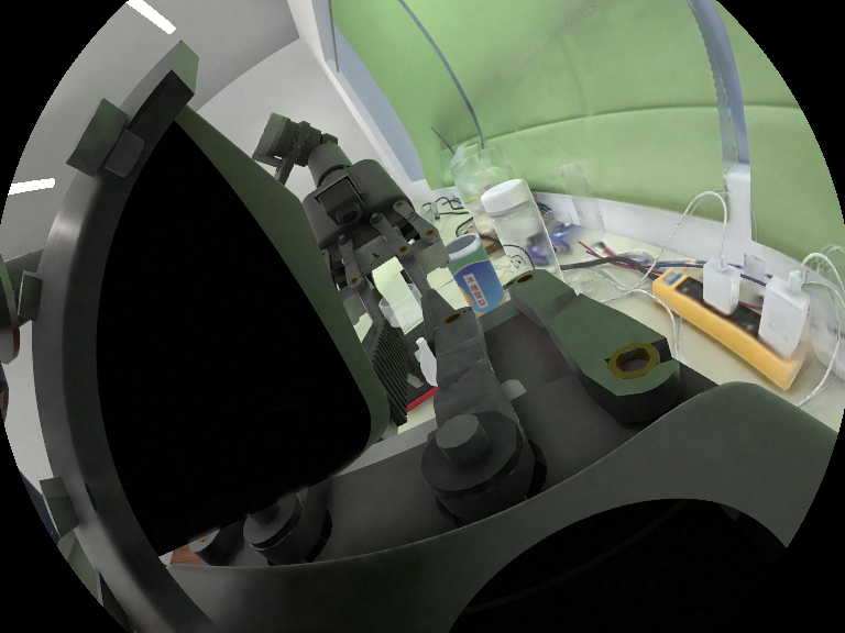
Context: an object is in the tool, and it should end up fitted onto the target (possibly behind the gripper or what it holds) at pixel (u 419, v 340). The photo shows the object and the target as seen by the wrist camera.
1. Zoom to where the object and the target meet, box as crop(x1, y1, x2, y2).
crop(340, 260, 460, 380)
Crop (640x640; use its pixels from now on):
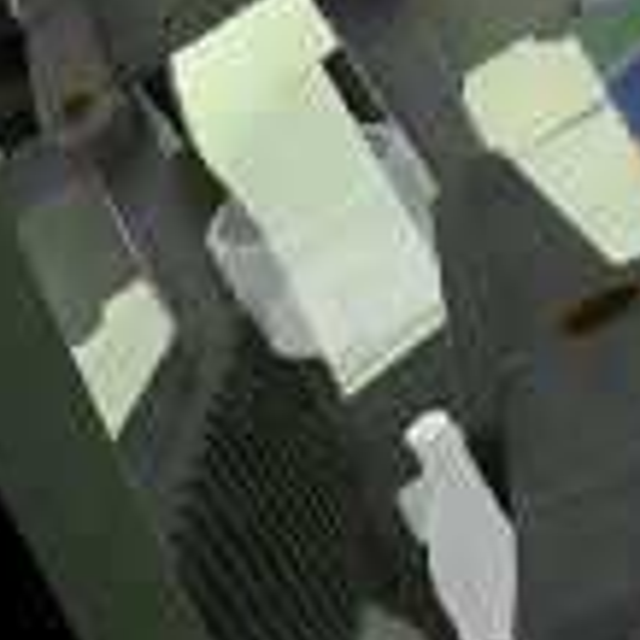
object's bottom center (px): [391, 336]
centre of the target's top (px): [426, 426]
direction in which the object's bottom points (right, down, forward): [0.43, 0.78, 0.46]
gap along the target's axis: 0.0134 m
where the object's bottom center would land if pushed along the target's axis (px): [463, 442]
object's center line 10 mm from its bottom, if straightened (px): [334, 251]
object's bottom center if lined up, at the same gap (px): [356, 324]
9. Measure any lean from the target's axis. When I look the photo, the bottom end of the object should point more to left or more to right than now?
right
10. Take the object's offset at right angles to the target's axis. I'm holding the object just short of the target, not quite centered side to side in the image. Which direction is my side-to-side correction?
Leftward.
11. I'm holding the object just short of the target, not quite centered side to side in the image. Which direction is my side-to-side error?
Rightward.
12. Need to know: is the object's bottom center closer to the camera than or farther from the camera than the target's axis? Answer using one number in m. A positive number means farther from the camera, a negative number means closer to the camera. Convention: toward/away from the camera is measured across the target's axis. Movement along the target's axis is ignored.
-0.0064
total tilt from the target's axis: 4°
